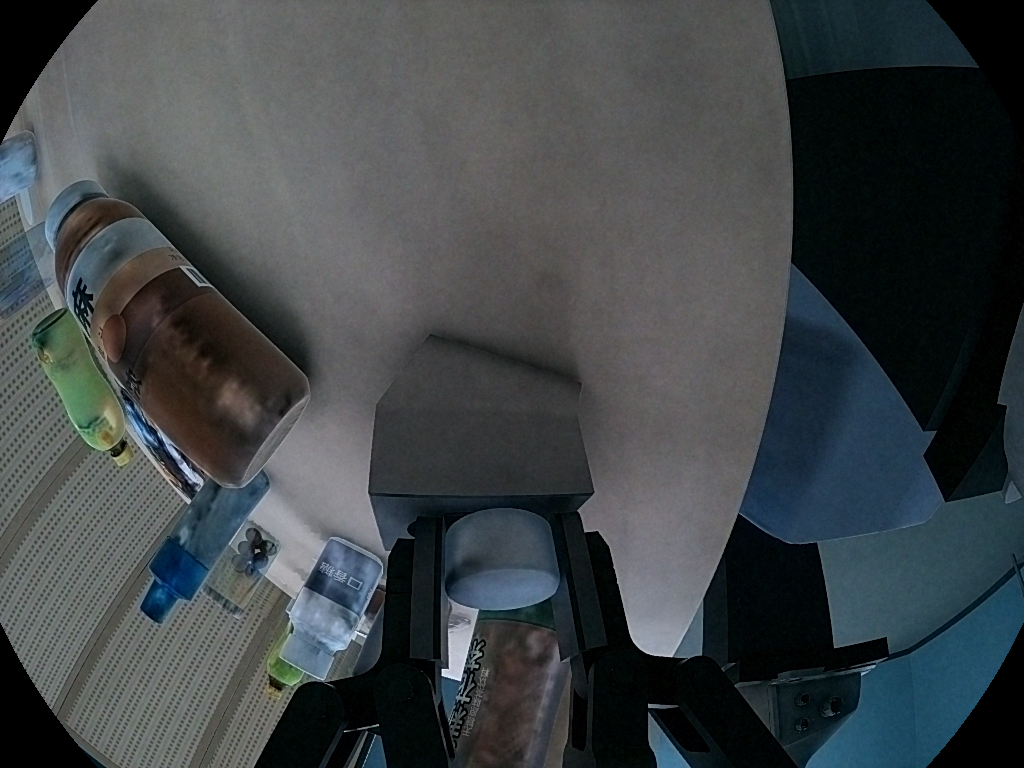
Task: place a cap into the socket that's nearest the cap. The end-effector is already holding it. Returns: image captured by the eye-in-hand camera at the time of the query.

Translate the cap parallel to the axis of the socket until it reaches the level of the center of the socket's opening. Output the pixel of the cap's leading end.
(497, 521)
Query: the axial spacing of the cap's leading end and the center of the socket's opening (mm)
5
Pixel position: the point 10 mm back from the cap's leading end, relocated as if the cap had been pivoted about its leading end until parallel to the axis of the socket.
(502, 571)
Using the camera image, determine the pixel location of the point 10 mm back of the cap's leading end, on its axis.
(501, 568)
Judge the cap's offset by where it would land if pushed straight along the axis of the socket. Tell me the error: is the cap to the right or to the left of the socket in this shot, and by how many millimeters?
To the right, 10 millimeters
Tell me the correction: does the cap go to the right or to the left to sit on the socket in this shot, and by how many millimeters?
To the left, 10 millimeters
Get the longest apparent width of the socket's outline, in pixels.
113
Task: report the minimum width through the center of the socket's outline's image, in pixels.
32
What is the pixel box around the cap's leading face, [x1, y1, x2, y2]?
[445, 506, 551, 560]
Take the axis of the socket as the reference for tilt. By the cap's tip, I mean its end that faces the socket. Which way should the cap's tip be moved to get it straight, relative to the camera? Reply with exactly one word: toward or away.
toward
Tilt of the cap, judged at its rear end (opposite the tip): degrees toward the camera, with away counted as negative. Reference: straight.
15°
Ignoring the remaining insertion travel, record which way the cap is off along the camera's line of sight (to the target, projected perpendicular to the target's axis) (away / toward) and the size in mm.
Toward, 7 mm
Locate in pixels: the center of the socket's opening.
(463, 530)
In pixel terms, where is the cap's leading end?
(498, 536)
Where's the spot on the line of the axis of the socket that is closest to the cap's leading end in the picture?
(464, 544)
